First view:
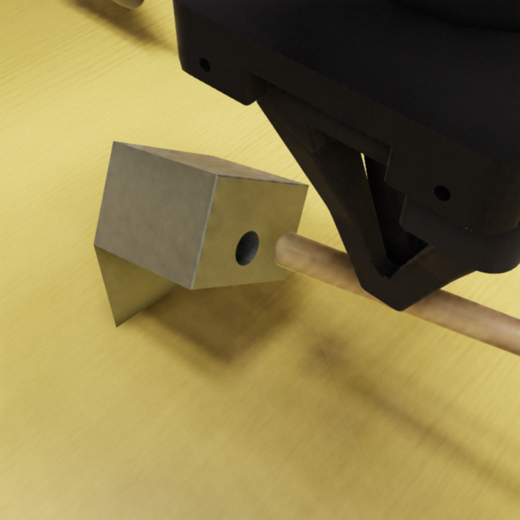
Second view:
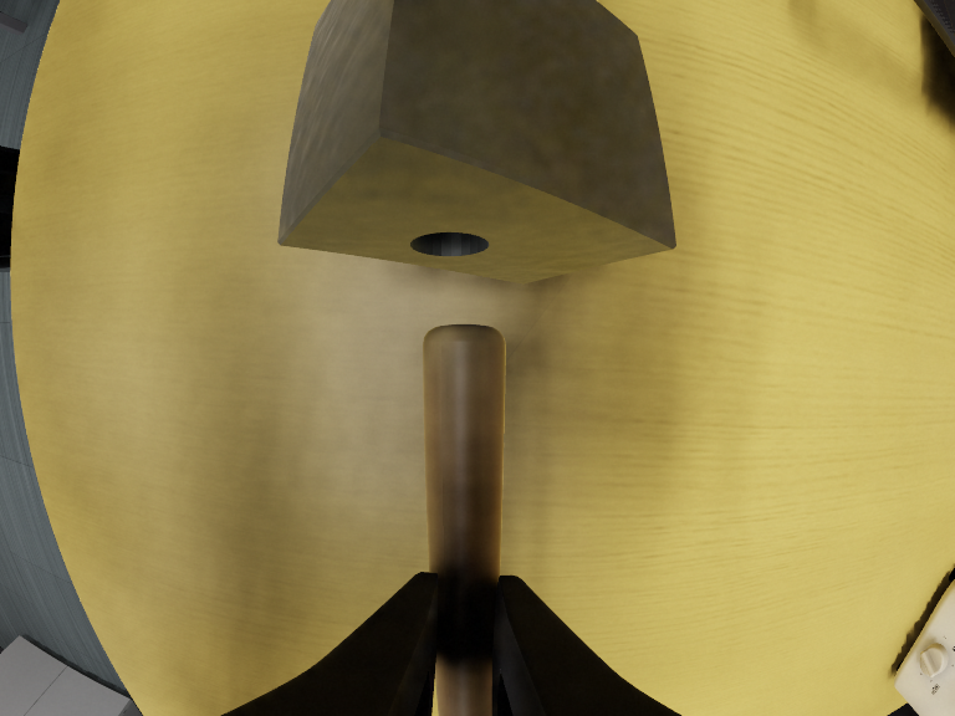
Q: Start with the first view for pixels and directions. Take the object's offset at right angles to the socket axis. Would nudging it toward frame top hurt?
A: Yes

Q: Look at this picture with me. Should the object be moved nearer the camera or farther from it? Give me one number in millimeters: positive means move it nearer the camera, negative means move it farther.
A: -1.7 mm
